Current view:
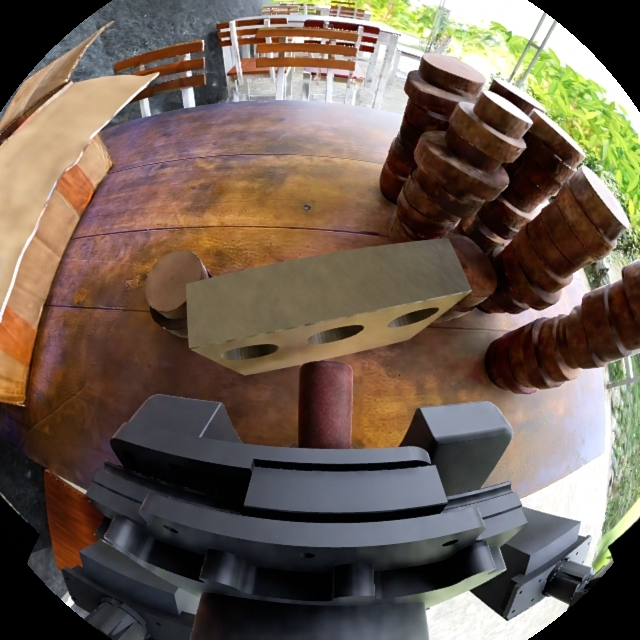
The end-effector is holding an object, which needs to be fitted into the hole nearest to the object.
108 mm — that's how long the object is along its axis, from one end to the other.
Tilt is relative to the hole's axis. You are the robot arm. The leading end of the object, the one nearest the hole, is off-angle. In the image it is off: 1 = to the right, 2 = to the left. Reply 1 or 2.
1
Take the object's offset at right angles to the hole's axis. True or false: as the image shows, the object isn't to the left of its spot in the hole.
False
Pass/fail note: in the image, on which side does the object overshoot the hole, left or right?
Left
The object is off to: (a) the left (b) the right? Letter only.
a
